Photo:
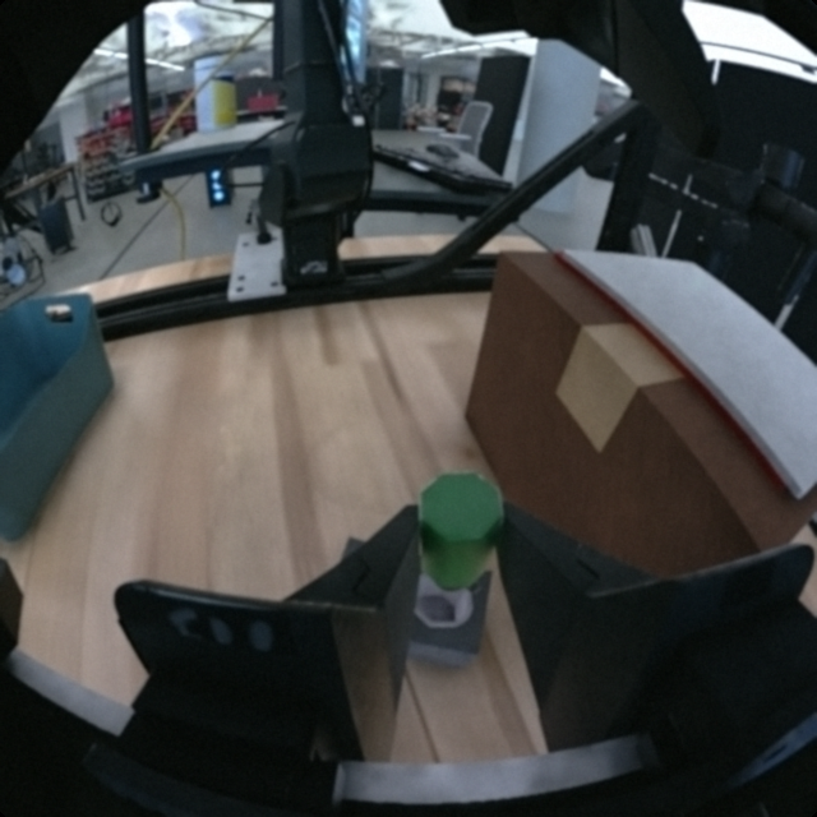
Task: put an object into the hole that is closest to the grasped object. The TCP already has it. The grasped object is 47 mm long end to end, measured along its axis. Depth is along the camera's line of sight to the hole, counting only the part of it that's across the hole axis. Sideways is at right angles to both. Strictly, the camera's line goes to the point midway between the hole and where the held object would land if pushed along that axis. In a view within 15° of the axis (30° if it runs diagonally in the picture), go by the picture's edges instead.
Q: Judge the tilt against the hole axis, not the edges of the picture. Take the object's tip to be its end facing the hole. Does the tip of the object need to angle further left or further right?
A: Further left
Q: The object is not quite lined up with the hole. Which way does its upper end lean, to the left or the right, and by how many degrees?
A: To the left, 6°
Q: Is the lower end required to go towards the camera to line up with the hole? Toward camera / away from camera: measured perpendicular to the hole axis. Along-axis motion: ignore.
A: no
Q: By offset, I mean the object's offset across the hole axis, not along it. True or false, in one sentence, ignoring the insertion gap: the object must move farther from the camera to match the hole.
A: True, it must move farther from the camera.
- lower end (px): x=451, y=574
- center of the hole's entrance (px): x=441, y=598
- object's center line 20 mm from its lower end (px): x=455, y=550
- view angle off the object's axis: 22 degrees
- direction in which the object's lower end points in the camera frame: [0.04, 0.71, 0.70]
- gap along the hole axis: 31 mm
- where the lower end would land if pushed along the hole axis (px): x=439, y=601
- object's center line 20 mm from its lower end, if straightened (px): x=462, y=550
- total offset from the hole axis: 2 mm
